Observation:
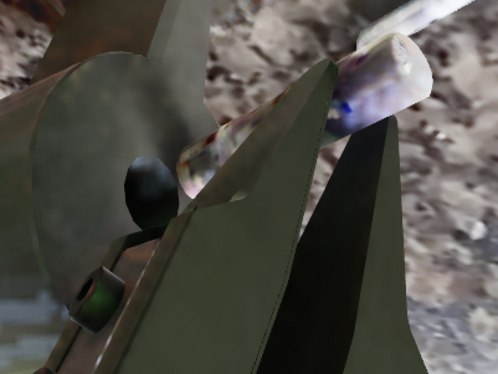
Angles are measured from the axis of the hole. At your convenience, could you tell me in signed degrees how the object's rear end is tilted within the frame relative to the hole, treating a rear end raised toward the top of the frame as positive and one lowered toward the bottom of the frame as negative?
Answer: +7.0°
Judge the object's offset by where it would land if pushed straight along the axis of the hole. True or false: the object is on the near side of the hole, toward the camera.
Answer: False
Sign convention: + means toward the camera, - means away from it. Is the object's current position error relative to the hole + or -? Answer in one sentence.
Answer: The error is -.
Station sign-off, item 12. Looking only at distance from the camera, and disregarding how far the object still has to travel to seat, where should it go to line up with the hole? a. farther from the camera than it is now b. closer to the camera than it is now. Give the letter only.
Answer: b
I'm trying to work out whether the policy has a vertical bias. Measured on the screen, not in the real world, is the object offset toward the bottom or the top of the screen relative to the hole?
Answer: Top
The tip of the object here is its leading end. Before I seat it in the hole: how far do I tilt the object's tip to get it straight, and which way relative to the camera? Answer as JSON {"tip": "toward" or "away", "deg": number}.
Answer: {"tip": "toward", "deg": 5.7}
